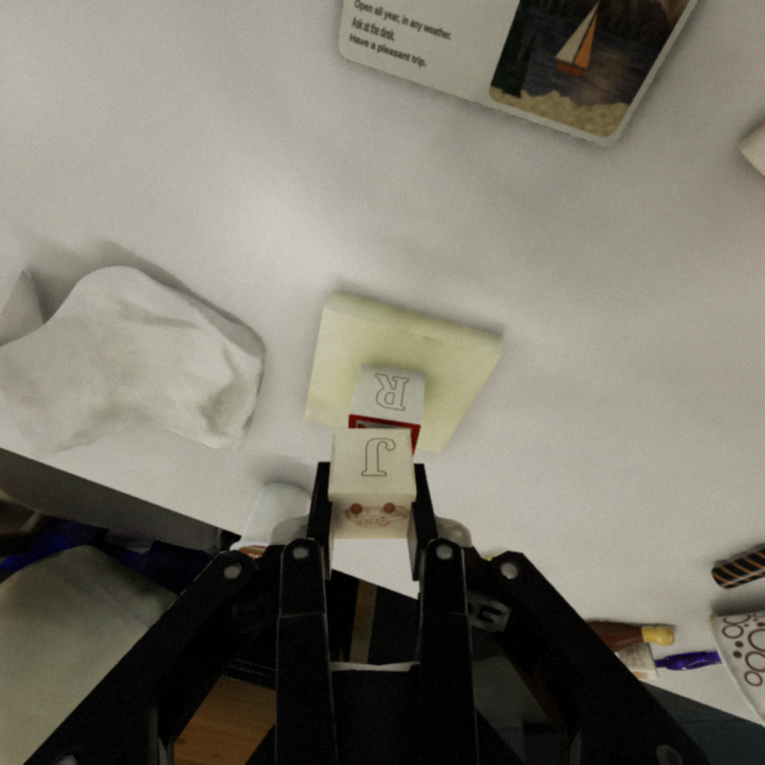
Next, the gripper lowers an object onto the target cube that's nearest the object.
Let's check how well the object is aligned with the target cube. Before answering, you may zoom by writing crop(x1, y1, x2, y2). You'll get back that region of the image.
crop(290, 360, 450, 520)
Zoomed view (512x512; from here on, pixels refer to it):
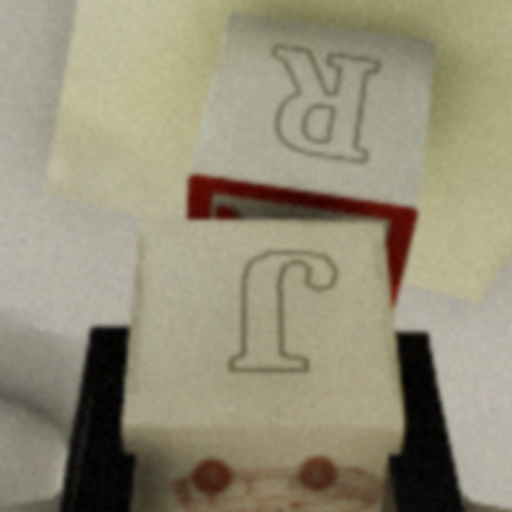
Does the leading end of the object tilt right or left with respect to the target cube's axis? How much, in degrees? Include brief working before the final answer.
Leading end at [258, 296]
30 mm back along its center line: [260, 498]
If it were straight, that would be at [218, 510]
The difference has a component of 39.3 px right
At about 8.83 px/mm, that's 39.3 / 8.83 = 4.5 mm
Its tail end leans asin(4.5 / 30) = 9° that way, so its leading end points left
Answer: left, 9 degrees
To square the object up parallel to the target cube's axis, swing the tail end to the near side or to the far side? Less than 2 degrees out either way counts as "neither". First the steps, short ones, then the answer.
If it were straight, the object would be seen about 55° from end-on
It's seen about 48° from end-on
Its tail end leans 55 - 48 = 7° to the near side, so its leading end points to the far side
Answer: far side
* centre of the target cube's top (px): [293, 260]
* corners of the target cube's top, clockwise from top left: [186, 170], [420, 208], [388, 340], [180, 307]
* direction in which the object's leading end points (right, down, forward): [-0.03, -0.63, 0.78]
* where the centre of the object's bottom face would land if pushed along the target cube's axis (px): [265, 258]
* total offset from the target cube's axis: 3.7 mm
